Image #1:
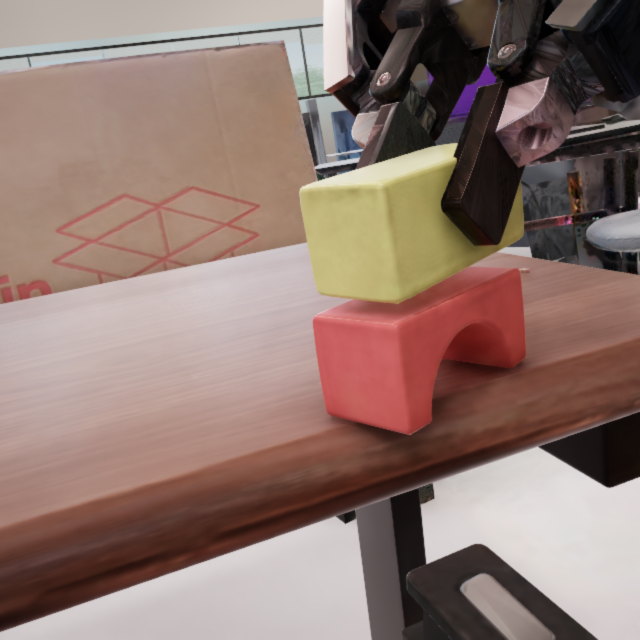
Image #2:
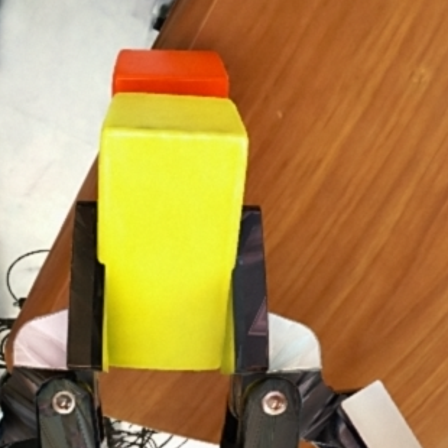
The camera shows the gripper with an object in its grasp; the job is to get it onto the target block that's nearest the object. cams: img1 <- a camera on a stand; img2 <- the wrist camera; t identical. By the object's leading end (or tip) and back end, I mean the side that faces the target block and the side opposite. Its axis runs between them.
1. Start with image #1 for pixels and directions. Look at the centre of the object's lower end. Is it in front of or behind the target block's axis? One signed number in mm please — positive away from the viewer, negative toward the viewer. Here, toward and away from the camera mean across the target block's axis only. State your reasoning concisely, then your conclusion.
Image #1: leading end at (425,265), target block at (421,289)
Image #2: leading end at (166,206), target block at (166,185)
Let g be the gap along the axis, d the offset away from image #1's camera, and s the offset to the right in image #1
s ≈ 1.9 mm
In image #1 it looks 6.5 mm out along the axis: 0.97 g + 0.23 d = 6.5
In image #2 it looks 5.5 mm out along the axis: 0.46 g + 0.74 d + 0.48 s = 5.5
Solving: g = 6.1 mm, d = 2.4 mm
Final answer: +2.4

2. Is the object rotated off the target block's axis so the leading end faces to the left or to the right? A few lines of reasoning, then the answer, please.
Leading end at (425,265)
20 mm back along its center line: (416,195)
If it were straight, that would be at (418,194)
The difference has a component of 2.2 px to the left
At about 3.74 px/mm, that's 2.2 / 3.74 = 0.6 mm
Its back end leans asin(0.6 / 20) = 2° that way, so its leading end points to the right
Final answer: right

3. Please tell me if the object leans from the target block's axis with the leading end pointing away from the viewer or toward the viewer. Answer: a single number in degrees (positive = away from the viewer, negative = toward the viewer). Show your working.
If it were straight, the object would be seen about 79° from end-on
It's seen about 75° from end-on
Its back end leans 79 - 75 = 4° toward the viewer, so its leading end points away from the viewer
Final answer: +4

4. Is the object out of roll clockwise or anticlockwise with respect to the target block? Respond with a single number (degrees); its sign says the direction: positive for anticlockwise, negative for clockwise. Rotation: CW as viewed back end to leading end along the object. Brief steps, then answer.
Across its leading end, its midline runs from (386,263) to (470,268)
Matched to the target block, that would run from (385,263) to (471,267)
So it's rolled about 2° clockwise
Final answer: -2

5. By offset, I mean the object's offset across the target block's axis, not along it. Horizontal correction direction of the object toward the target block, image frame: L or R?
L
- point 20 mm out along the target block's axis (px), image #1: (413,218)
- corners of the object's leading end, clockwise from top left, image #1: (314,296), (445,236), (527,237), (399,306)
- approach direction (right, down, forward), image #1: [0.15, 0.96, 0.26]
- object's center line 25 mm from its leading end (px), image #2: (167,256)
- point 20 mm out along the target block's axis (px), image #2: (168,225)
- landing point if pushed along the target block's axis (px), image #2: (166,195)
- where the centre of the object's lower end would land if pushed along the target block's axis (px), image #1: (428,286)
